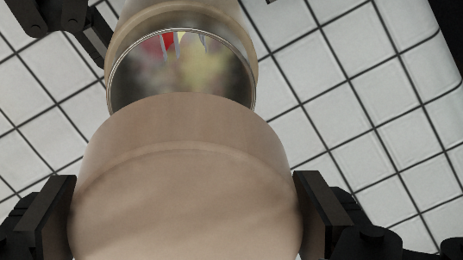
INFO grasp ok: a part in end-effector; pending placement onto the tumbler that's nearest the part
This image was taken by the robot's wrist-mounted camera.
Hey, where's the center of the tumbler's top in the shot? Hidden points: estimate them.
(181, 98)

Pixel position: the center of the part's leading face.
(185, 177)

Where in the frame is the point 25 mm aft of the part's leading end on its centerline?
(185, 240)

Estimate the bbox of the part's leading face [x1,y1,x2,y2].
[81, 90, 287, 249]

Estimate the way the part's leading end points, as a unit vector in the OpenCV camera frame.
[0.00, -0.50, 0.87]

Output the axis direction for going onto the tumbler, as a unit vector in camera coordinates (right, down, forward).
[-0.01, -0.41, 0.91]

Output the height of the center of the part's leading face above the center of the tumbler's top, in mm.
40 mm

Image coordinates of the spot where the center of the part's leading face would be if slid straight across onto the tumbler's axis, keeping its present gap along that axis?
(180, 157)

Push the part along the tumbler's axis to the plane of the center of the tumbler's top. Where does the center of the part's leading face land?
(184, 115)

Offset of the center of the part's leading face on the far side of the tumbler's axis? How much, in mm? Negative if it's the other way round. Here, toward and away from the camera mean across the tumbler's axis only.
+7

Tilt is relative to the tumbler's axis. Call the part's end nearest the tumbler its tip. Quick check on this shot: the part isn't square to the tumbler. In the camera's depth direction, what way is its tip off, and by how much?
Toward the camera, 6°

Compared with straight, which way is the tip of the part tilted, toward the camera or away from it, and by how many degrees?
Toward the camera, 6°

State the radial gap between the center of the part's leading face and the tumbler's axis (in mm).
8 mm
